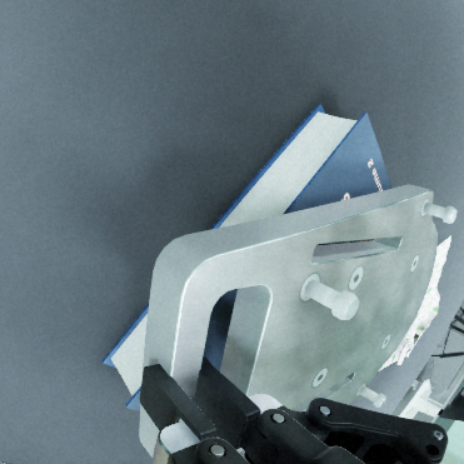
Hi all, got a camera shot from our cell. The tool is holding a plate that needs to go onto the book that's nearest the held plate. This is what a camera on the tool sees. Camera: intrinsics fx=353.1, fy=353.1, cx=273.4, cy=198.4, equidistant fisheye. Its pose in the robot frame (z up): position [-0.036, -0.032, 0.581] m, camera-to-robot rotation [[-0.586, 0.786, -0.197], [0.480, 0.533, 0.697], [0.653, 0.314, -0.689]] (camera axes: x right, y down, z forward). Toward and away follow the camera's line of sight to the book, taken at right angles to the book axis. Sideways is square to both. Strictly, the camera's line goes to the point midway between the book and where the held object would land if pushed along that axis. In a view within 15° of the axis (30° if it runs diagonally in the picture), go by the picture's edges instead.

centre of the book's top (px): x=311, y=311
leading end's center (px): x=335, y=311
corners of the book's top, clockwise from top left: x=367, y=112, x=409, y=247, x=269, y=433, x=125, y=408
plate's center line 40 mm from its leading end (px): x=385, y=337
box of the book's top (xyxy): [125, 112, 409, 433]
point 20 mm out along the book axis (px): x=331, y=324
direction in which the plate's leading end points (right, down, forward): [-0.70, -0.26, 0.67]
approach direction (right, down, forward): [-0.65, -0.31, 0.69]
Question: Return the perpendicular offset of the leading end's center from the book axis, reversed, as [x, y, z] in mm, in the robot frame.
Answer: [9.1, 17.3, 0.0]
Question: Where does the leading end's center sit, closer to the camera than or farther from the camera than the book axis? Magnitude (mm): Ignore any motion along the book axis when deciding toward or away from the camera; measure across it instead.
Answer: closer, 17 mm
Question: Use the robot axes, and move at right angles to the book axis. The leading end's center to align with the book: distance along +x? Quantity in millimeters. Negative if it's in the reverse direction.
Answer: 9
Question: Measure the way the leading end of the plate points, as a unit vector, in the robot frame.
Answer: [0.08, -0.01, -1.00]
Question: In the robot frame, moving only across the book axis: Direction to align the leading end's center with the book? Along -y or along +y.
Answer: +y
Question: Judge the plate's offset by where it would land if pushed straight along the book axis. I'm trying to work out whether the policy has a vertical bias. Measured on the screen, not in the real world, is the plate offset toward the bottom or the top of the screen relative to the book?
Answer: Top
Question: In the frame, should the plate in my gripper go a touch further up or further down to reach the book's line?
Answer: down
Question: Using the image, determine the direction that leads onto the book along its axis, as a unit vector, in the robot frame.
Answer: [0.00, 0.00, -1.00]
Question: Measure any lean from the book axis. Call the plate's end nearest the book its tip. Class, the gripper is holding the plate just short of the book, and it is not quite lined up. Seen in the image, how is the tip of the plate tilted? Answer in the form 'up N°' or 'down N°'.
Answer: down 4.4°
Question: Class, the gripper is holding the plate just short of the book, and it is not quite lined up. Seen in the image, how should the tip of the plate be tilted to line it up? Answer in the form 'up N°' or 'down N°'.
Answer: up 4.4°
